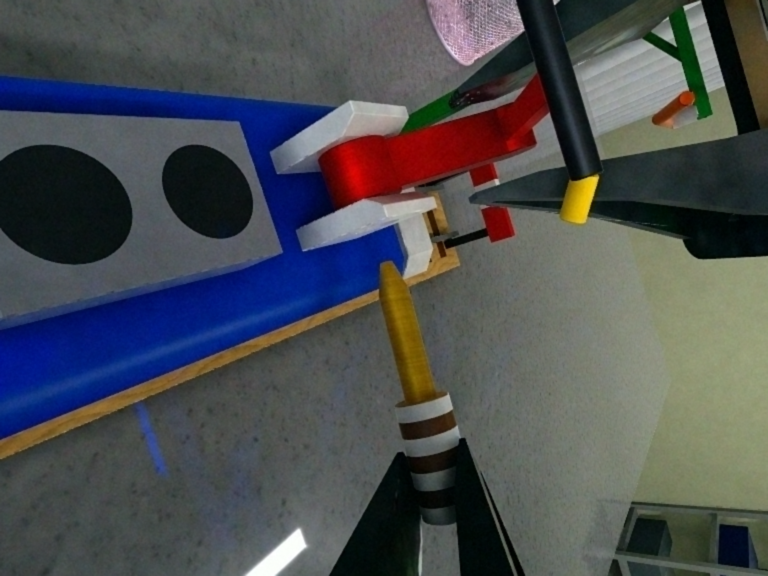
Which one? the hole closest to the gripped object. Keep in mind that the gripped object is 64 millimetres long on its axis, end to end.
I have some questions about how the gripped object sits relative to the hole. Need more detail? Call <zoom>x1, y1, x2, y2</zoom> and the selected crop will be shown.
<zoom>300, 150, 530, 380</zoom>
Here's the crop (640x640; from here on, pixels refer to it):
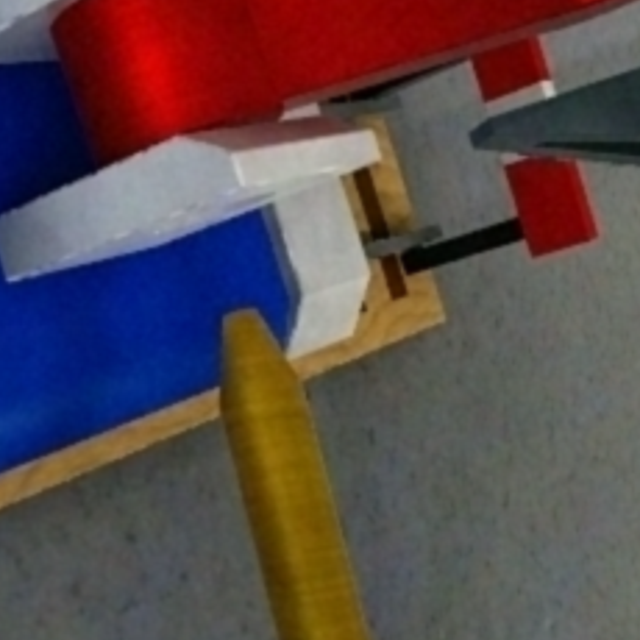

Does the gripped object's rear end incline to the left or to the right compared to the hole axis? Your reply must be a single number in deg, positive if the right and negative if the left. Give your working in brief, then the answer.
Leading end at (239, 313)
20 mm back along its center line: (293, 523)
If it were straight, that would be at (301, 517)
The difference has a component of 9.1 px to the left
At about 10.83 px/mm, that's 9.1 / 10.83 = 0.8 mm
Its rear end leans asin(0.8 / 20) = 2° that way, so its leading end points to the right
=> -2

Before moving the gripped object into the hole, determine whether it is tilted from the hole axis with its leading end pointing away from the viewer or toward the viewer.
Away
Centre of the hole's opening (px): (215, 211)
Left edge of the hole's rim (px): (161, 227)
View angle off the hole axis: 87 degrees
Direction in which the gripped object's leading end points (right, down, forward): [-0.25, -0.96, 0.12]
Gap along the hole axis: 9.5 mm
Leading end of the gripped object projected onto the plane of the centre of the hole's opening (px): (209, 214)
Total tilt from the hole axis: 11 degrees
